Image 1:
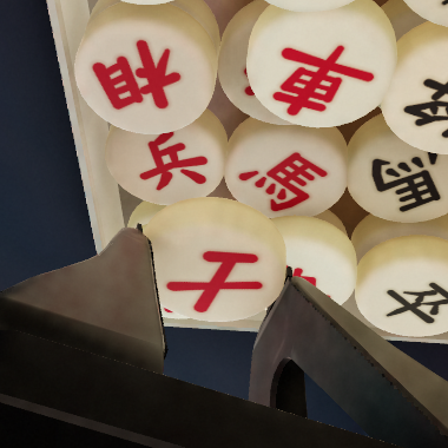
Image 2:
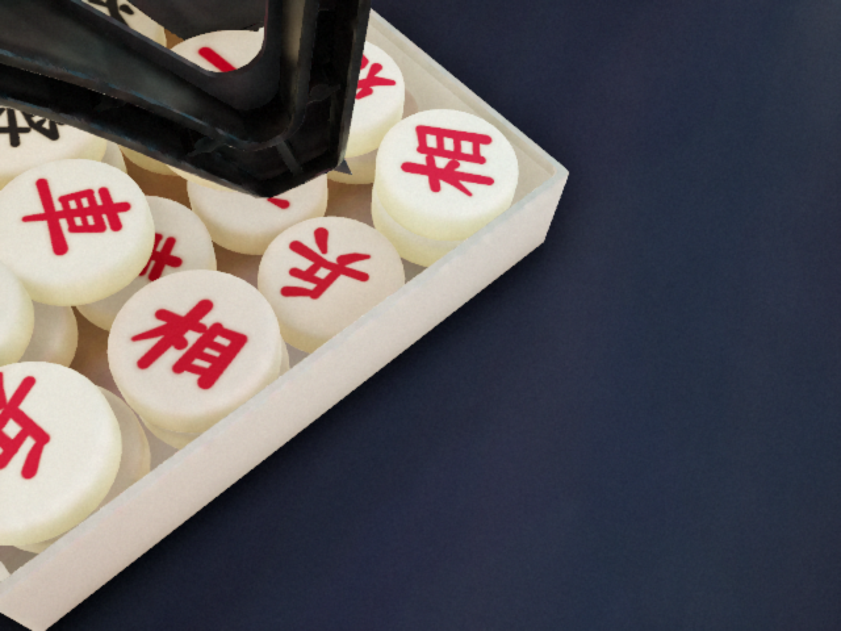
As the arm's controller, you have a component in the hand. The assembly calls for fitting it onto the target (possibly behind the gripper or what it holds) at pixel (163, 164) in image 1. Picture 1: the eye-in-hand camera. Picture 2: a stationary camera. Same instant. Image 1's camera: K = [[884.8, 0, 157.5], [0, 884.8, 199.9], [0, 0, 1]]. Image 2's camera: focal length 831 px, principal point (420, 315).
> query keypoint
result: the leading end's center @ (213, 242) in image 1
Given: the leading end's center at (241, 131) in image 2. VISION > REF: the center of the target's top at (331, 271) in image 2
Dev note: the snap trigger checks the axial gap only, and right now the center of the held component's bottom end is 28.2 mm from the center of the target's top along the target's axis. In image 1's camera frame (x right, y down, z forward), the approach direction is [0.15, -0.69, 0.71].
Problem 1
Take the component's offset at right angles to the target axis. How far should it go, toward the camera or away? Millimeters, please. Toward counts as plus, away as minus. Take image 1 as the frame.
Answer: -8.8 mm
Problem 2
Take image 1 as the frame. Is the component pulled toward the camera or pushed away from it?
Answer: pulled
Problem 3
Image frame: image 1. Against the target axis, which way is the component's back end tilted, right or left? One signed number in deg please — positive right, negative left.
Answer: +1.5
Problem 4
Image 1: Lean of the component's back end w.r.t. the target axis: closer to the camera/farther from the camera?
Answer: farther
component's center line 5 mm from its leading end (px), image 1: (211, 263)
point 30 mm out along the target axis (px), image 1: (140, 268)
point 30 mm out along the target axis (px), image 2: (331, 159)
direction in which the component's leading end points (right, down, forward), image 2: [-0.10, 0.53, 0.84]
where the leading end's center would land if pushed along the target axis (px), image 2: (255, 238)
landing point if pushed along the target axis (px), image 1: (228, 144)
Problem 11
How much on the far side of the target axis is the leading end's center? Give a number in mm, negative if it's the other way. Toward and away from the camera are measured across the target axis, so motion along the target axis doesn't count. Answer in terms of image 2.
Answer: +8.0
